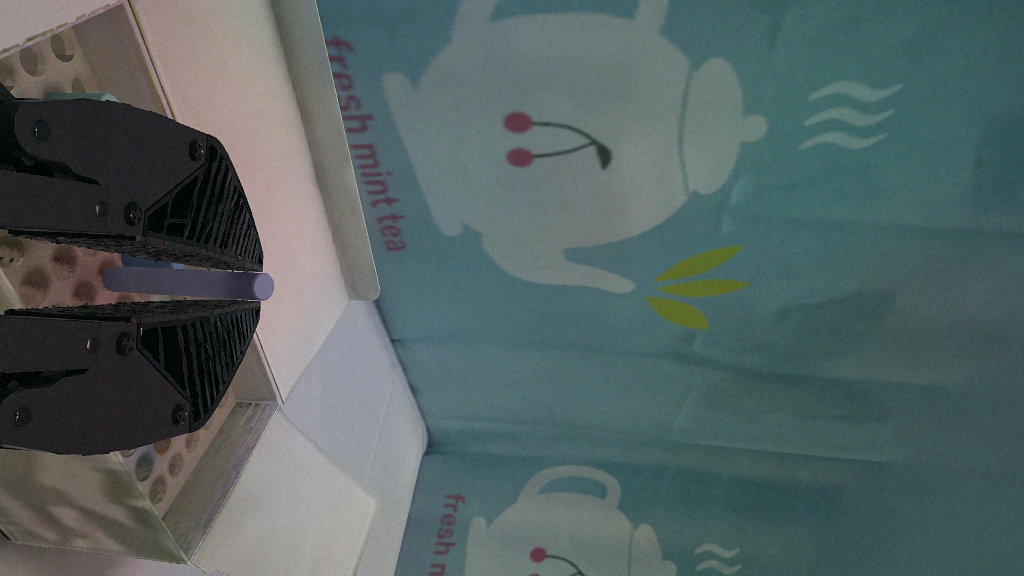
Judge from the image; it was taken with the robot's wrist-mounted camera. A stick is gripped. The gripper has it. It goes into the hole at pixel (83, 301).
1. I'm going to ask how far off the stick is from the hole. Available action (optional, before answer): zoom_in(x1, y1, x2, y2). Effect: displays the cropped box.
zoom_in(40, 220, 220, 400)
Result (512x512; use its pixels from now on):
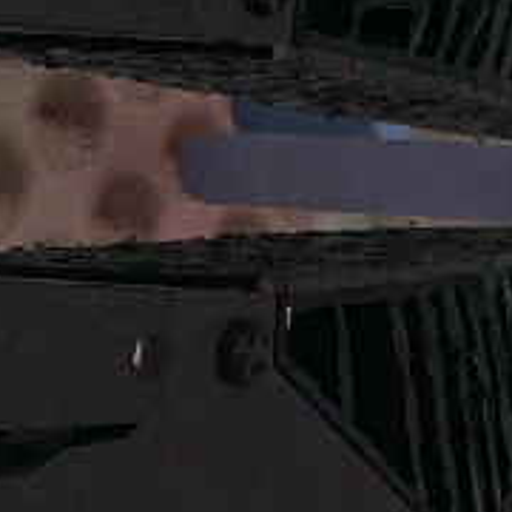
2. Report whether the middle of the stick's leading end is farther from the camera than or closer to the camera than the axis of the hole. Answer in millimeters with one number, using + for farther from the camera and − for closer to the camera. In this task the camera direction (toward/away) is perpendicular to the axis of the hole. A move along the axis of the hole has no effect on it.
9.6
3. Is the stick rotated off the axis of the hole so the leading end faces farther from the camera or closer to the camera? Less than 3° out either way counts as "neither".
Farther
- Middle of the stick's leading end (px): (213,167)
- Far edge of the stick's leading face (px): (250,170)
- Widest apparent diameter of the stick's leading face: 74 px
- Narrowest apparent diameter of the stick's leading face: 72 px
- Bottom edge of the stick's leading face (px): (210,204)
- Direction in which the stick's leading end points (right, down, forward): [-0.88, -0.04, 0.48]
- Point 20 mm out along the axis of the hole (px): (284,242)
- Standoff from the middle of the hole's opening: 2.6 mm
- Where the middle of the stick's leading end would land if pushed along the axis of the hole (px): (193,166)
